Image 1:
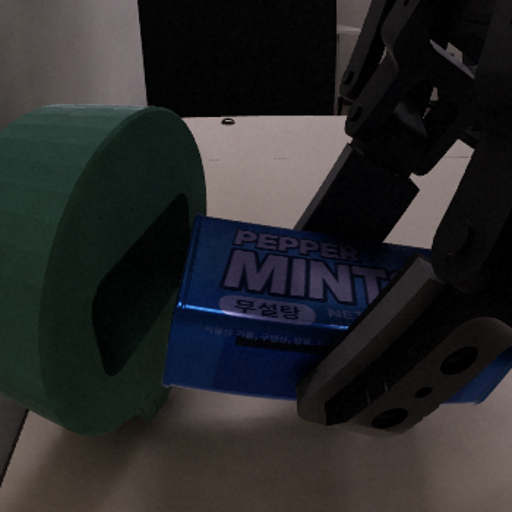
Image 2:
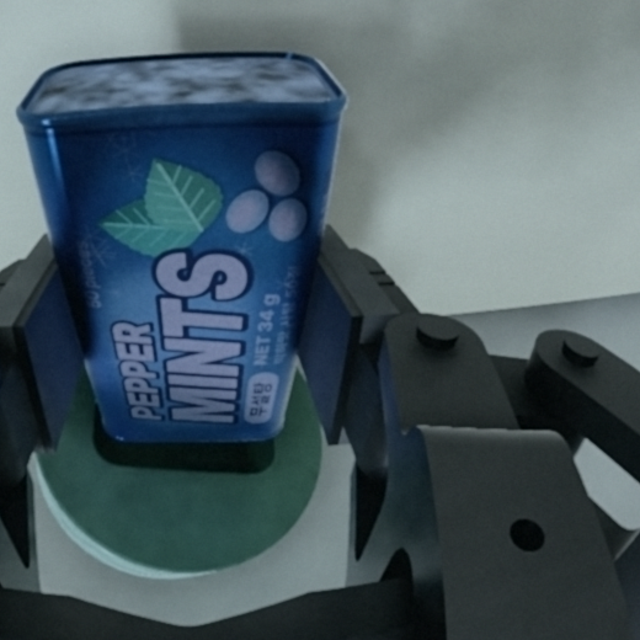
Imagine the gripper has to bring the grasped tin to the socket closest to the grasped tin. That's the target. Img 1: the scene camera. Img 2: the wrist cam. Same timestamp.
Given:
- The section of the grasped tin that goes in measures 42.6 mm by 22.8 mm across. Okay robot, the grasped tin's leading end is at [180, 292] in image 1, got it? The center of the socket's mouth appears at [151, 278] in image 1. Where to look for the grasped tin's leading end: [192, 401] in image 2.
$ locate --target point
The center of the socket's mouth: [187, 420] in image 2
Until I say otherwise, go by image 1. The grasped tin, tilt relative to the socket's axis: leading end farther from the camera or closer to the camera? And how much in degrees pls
16° closer
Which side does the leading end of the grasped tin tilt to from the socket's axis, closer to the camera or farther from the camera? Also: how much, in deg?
16° closer
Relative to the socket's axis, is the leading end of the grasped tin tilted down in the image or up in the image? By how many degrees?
3° down
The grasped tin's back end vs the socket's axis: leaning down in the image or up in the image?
Up
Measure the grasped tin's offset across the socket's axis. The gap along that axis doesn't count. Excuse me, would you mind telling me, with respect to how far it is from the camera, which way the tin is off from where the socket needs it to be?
Too far from the camera
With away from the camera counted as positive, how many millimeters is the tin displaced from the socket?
1.8 mm
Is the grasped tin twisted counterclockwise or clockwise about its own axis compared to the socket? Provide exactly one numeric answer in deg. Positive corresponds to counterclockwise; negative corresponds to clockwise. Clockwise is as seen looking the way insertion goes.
-1
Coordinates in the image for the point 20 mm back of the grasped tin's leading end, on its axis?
[268, 306]
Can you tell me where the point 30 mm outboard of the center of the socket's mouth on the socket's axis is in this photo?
[283, 307]
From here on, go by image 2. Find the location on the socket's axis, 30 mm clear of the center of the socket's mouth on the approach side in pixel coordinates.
[223, 365]
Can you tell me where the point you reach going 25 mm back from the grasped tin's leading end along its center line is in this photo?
[192, 333]
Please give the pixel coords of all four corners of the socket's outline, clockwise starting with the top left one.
[98, 363], [268, 381], [276, 474], [89, 462]
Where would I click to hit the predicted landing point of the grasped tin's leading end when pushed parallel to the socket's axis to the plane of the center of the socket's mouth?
[185, 411]
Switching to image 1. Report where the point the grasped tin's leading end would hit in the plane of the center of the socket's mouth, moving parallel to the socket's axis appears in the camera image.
[153, 285]
